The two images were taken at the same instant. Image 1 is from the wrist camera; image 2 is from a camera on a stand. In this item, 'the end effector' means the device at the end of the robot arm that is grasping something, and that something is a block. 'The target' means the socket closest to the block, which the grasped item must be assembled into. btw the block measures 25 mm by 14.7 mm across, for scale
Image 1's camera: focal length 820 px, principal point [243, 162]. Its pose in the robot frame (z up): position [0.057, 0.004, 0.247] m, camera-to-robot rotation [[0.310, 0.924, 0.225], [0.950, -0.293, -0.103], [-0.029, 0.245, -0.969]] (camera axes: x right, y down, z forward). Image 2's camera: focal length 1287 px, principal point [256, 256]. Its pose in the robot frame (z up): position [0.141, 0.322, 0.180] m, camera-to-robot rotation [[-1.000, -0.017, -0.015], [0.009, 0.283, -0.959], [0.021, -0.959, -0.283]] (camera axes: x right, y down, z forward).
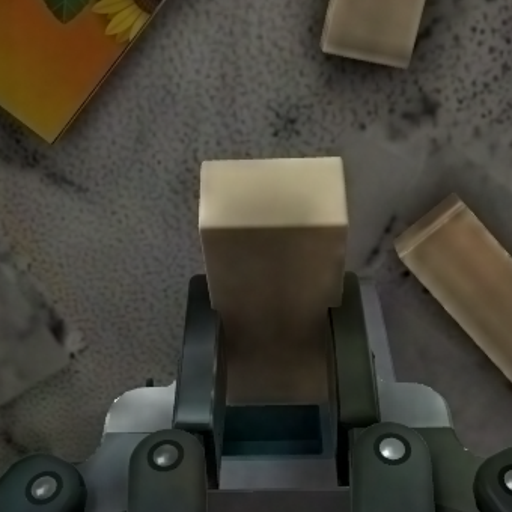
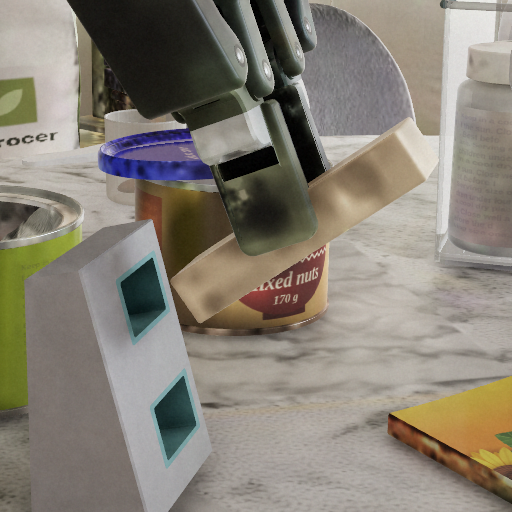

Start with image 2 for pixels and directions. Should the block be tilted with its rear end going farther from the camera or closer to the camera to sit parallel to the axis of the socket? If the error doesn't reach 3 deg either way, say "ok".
Farther
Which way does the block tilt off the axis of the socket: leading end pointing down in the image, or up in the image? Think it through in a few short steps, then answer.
Leading end at [197, 289]
50 mm back along its center line: [340, 197]
If it were straight, that would be at [368, 262]
The difference has a component of 67.9 px up in the image
At about 3.72 px/mm, that's 67.9 / 3.72 = 18.3 mm
Its rear end leans asin(18.3 / 50) = 21° that way, so its leading end points down in the image
So: Down
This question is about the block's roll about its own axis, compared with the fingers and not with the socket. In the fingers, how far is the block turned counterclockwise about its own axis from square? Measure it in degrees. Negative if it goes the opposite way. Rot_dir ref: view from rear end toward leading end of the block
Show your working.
Across its leading end, its midline runs from [182, 268] to [212, 311]
Square in the fingers, that would run from [182, 268] to [212, 311]
So it's rolled about 0°
So: 0
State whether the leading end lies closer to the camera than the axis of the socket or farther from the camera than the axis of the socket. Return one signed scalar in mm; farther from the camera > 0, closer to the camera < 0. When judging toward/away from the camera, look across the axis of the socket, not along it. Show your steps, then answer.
Image 2: leading end at [197, 289], socket at [144, 296]
Image 1: leading end at [278, 376], socket at [268, 429]
Let g be the gap along the axis, d the offset away from image 2's camera, and s the offset downward in image 2
s ≈ 0.6 mm
In image 2 it looks 15.1 mm out along the axis: 0.92 g + 0.4 d = 15.1
In image 1 it looks 3.0 mm across the axis (right is positive): -0.97 d + 0.26 s = 3.0
Solving: g = 17.7 mm, d = -2.9 mm
So: -2.9
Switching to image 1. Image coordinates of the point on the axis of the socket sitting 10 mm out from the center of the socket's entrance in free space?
[267, 400]
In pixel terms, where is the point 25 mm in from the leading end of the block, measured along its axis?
[277, 328]
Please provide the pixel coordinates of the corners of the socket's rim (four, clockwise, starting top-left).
[216, 405], [319, 403], [323, 454], [213, 456]
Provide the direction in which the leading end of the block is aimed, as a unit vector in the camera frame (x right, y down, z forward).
[0.05, 0.62, 0.78]
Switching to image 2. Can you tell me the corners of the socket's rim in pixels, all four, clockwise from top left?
[119, 282], [152, 256], [166, 308], [134, 338]
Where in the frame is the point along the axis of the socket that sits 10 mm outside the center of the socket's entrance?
[175, 291]
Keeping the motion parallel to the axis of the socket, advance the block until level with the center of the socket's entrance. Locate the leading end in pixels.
[140, 299]
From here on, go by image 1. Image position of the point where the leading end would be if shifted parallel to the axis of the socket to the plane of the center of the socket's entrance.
[280, 429]
